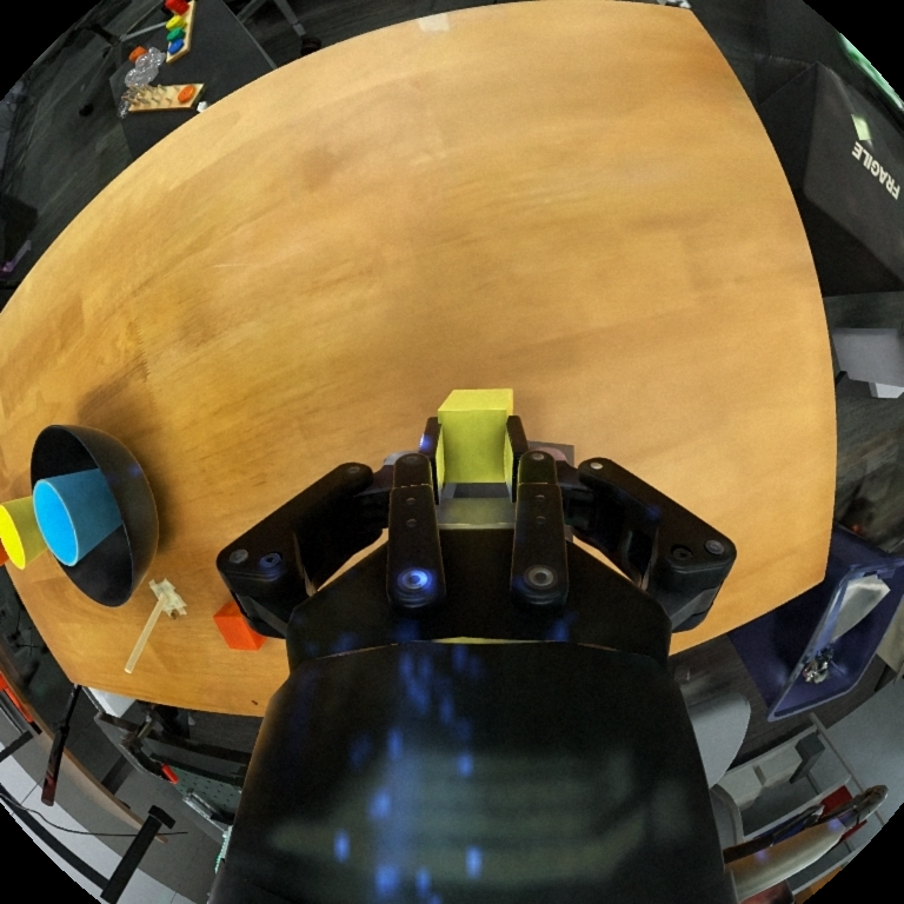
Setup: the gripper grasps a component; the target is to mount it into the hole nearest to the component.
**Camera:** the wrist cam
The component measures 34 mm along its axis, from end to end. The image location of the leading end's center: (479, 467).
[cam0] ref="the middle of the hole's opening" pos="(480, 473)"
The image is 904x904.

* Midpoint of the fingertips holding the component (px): (474, 436)
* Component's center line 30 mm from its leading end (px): (477, 406)
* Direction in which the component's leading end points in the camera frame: [0.05, 0.90, 0.44]
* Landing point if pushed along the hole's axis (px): (479, 473)
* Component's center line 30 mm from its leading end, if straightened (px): (477, 417)

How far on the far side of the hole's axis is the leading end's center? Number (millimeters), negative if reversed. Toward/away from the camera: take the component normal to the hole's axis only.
0.0

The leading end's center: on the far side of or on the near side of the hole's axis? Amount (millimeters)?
0.0 mm

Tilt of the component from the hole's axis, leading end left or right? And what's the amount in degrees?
Left, 0.5 degrees

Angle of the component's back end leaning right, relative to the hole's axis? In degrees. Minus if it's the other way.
0.5

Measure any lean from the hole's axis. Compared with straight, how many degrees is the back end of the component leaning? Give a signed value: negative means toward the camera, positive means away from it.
+17.6°

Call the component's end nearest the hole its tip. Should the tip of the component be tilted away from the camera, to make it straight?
Yes

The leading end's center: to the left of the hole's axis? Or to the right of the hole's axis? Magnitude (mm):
Left, 0.3 mm
